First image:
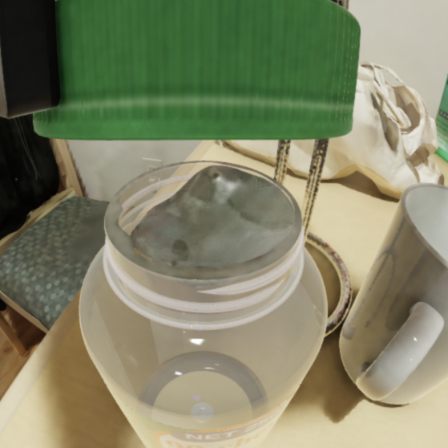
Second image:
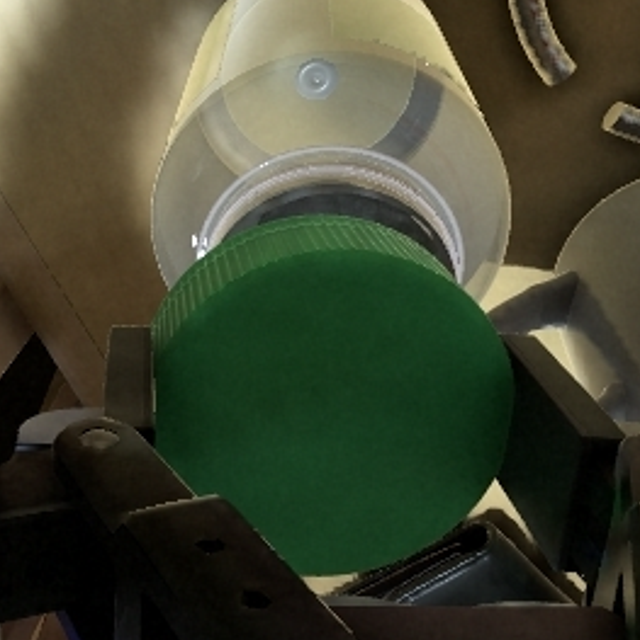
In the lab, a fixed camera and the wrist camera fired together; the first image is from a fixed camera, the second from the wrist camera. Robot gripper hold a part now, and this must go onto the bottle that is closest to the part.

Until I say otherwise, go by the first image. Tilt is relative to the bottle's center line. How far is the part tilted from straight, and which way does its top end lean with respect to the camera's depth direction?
12 degrees, top end away from the camera
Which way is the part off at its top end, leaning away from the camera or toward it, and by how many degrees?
Away from the camera, 12°
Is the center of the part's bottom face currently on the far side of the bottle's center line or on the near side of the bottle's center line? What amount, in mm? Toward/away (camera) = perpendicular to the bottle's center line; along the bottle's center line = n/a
near side, 3.8 mm
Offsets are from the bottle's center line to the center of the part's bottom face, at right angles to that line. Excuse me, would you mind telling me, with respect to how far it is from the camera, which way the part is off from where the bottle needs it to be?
Too near the camera
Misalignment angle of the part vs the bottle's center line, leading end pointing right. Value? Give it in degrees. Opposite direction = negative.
-1
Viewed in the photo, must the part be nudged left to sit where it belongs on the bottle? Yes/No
No
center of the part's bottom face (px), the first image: [192, 110]
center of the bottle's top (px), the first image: [203, 205]
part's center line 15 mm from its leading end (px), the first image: [192, 34]
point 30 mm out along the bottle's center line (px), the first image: [201, 84]
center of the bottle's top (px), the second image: [328, 297]
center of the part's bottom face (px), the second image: [308, 374]
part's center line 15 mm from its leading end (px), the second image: [324, 414]
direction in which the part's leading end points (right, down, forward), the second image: [0.02, -0.35, 0.94]
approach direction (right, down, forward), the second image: [0.17, -0.47, 0.86]
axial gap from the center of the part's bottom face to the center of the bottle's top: 25.6 mm
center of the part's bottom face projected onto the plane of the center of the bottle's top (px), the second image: [307, 303]
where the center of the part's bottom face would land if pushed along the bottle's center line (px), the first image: [195, 215]
